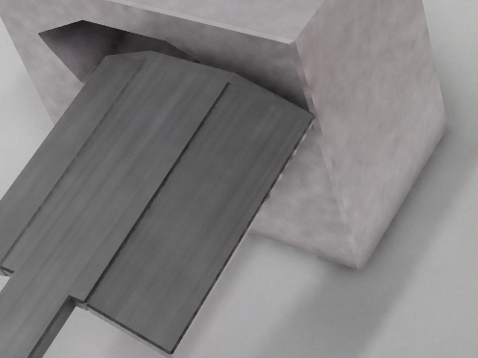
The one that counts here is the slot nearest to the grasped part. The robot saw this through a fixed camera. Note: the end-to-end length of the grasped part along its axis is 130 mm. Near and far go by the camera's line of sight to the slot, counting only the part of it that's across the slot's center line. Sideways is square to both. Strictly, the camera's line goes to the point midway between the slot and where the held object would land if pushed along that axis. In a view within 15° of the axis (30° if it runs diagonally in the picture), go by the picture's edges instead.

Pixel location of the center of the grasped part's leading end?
[208, 89]

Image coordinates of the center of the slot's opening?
[138, 68]

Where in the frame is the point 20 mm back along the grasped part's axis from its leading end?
[135, 199]

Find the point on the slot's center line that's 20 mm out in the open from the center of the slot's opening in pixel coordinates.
[60, 162]

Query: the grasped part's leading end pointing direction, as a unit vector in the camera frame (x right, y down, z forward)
[0.48, -0.72, 0.49]

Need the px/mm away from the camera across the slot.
3.2

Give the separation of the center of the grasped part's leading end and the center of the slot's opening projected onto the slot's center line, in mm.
1

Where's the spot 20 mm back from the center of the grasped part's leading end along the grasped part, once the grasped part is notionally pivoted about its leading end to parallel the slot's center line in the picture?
[130, 189]

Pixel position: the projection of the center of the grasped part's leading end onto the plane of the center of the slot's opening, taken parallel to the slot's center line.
[213, 83]

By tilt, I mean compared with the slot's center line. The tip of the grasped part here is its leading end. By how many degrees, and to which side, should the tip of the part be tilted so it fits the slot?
4° to the right

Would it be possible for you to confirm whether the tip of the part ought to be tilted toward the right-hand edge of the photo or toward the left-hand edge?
It ought to be tilted toward the right-hand edge.

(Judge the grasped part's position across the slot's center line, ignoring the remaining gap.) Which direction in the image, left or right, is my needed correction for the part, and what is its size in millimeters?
Left, 10 mm

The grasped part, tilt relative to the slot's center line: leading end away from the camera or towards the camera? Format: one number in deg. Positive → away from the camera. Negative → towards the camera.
-6

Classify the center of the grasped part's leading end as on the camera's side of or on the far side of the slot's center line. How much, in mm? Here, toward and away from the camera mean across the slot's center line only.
10 mm to the camera's side
